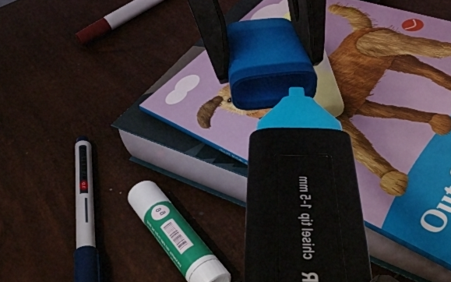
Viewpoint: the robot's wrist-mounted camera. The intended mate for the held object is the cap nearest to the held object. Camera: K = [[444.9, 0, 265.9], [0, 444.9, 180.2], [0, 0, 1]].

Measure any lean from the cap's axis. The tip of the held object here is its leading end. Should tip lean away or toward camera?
toward

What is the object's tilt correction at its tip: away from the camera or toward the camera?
The tip needs 4° toward the camera.

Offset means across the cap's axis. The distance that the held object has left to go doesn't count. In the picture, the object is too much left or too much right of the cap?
Too much right

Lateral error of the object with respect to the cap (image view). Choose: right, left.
Right

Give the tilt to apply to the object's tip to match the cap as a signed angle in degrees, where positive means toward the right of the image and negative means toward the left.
-10°

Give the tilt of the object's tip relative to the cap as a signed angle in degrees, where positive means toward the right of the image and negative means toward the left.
+10°

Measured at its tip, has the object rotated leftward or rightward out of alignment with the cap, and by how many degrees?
Rightward, 10°
